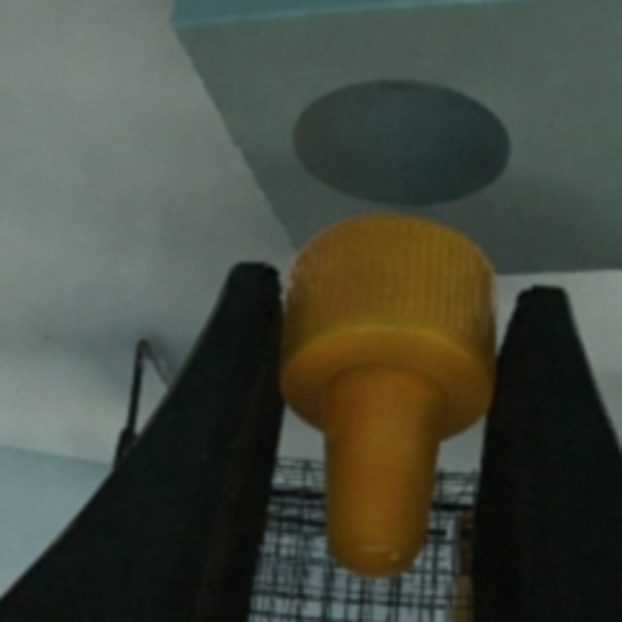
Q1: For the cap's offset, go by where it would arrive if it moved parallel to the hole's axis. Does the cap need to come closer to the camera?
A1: No.

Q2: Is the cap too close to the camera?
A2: Yes.

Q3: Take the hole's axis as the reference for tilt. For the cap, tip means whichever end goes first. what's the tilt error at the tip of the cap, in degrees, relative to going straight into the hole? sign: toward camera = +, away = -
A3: -16°

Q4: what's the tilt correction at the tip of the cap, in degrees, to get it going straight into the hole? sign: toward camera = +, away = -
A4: +16°

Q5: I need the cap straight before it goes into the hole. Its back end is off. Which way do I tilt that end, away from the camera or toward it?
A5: Away from the camera.
